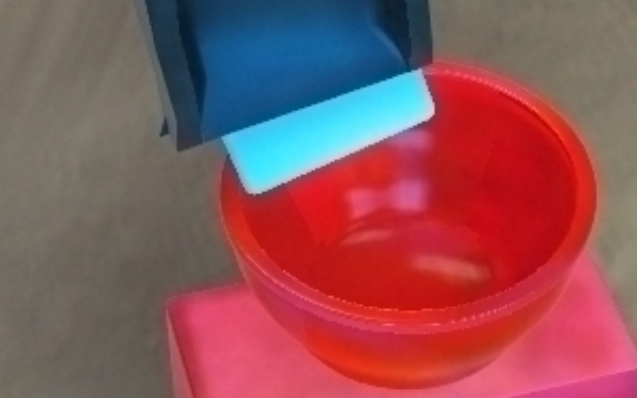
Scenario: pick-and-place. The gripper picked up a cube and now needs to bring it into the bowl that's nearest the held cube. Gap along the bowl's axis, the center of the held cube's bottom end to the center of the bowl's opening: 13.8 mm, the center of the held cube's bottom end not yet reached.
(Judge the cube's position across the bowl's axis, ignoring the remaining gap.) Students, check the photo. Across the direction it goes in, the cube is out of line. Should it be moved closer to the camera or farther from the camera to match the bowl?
Farther

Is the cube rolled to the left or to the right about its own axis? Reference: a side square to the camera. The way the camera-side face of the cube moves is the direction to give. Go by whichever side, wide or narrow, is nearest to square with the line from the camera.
right

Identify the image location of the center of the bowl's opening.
[409, 182]

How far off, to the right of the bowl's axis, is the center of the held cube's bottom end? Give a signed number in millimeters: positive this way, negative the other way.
-11

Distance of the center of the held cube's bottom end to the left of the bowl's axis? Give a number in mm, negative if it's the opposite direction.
+11

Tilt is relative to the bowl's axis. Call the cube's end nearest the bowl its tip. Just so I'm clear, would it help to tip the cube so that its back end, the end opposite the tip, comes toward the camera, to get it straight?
Yes

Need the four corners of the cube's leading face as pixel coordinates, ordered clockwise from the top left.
[211, 110], [387, 34], [439, 117], [250, 200]

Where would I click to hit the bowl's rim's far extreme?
[407, 68]

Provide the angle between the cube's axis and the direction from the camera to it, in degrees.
60°

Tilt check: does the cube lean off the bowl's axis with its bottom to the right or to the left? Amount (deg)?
right, 19°

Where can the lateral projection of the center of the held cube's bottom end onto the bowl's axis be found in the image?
[411, 101]

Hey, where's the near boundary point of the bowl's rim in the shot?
[411, 309]

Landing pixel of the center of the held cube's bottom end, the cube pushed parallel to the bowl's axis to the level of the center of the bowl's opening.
[323, 195]

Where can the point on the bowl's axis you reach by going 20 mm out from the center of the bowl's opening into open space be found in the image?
[411, 63]

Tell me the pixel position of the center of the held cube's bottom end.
[321, 114]
